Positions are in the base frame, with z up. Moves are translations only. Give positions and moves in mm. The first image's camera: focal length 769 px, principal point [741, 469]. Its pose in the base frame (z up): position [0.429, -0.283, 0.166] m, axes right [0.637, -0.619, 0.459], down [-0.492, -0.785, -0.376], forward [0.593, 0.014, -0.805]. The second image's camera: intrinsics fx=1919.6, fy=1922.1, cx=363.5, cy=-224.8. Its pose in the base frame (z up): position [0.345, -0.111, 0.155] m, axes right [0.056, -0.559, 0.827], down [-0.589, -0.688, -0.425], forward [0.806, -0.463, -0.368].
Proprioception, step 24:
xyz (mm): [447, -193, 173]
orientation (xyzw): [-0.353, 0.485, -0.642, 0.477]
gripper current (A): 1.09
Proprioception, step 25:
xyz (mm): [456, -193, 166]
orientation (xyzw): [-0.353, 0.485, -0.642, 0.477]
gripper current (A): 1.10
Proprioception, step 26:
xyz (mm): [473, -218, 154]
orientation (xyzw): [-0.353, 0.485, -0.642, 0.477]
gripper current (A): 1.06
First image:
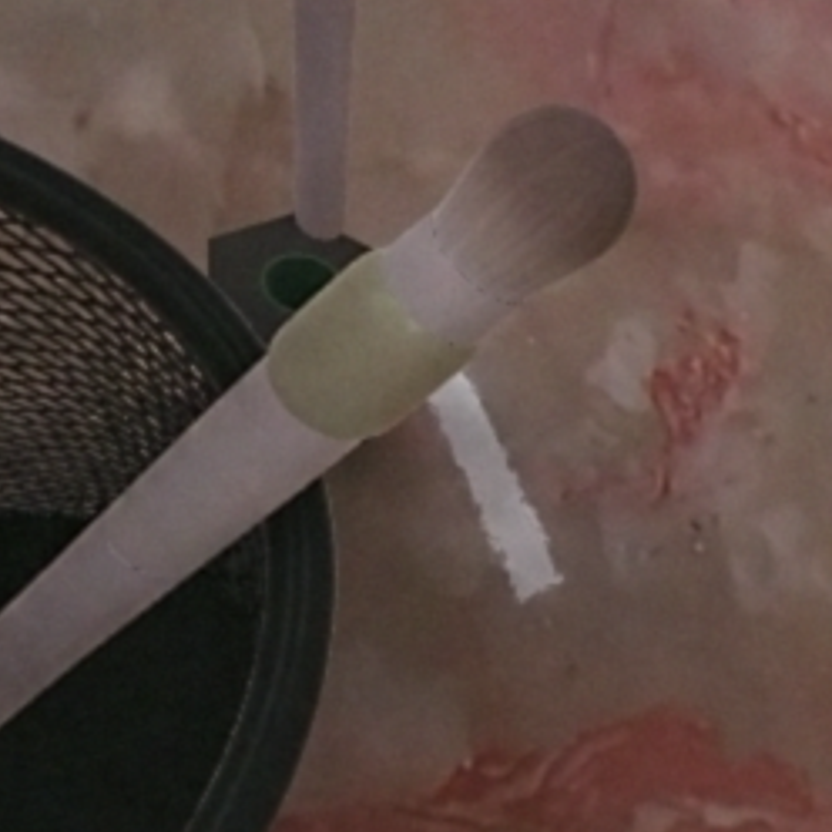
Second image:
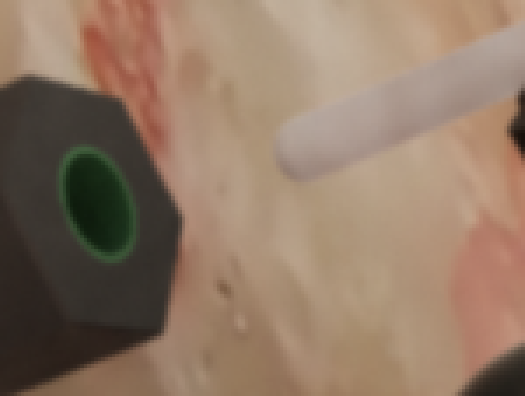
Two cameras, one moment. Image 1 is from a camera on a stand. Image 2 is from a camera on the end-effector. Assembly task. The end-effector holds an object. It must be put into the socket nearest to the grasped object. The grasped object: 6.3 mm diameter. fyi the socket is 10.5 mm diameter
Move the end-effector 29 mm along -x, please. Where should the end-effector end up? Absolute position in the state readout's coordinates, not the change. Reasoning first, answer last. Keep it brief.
Now at [473, -218, 154]
Move by [-29, 0, 0]
x: 473 - 29 = 444
y: -218 + 0 = -218
z: 154 + 0 = 154
=> [444, -218, 154]
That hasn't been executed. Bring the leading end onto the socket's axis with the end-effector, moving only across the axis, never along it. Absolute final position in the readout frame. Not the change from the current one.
[473, -214, 154]
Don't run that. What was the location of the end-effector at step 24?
[447, -193, 173]
